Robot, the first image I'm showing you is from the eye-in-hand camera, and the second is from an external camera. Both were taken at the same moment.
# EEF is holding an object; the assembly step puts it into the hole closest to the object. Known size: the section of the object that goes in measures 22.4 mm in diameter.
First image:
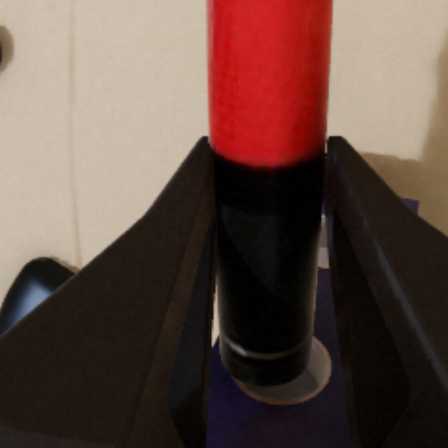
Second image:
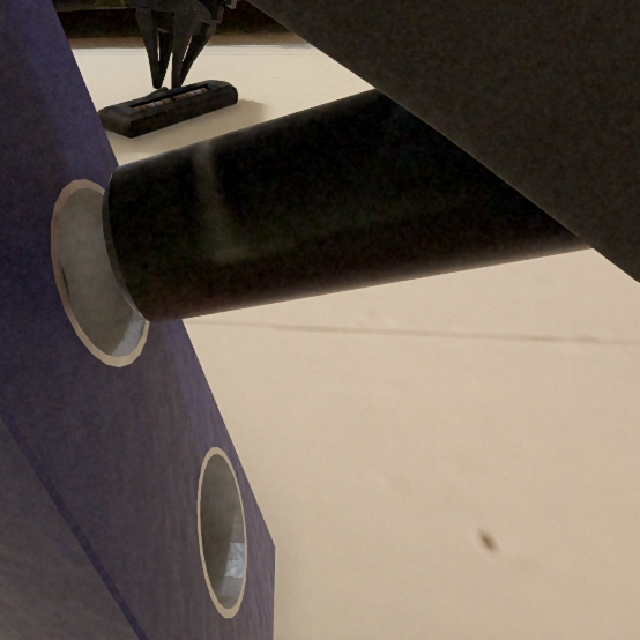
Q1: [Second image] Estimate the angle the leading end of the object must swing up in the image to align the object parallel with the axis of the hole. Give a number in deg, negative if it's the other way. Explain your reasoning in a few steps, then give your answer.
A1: Leading end at [130, 247]
30 mm back along its center line: [360, 192]
If it were straight, that would be at [361, 184]
The difference has a component of 7.7 px down in the image
At about 8.53 px/mm, that's 7.7 / 8.53 = 0.9 mm
Its tail end leans asin(0.9 / 30) = 2° that way, so its leading end points up in the image
Answer: -2

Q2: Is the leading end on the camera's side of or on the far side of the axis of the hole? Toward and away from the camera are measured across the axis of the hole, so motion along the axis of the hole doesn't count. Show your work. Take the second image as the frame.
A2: The second image: leading end at [130, 247], hole at [108, 271]
The first image: leading end at [265, 357], hole at [280, 363]
Let g be the gap along the axis, d the offset away from the second image's camera, and s the offset downward in the second image
s ≈ -2.4 mm
In the second image it looks 3.9 mm out along the axis: 0.89 g + 0.46 d + 0.01 s = 3.9
In the first image it looks -3.9 mm across the axis (right is positive): -0.86 d + 0.51 s = -3.9
Solving: g = 2.8 mm, d = 3.1 mm
Answer: Far side

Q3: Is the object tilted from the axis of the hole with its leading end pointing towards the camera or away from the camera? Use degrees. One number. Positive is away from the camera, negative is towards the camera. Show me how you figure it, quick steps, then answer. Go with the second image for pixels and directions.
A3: If it were straight, the object would be seen about 66° from end-on
It's seen about 71° from end-on
Its tail end leans 71 - 66 = 5° away from the camera, so its leading end points towards the camera
Answer: -5
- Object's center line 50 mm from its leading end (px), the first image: [266, 201]
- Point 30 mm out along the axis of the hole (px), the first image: [290, 290]
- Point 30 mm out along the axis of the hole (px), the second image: [340, 212]
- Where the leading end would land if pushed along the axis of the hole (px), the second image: [113, 252]
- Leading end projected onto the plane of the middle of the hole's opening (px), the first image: [264, 362]
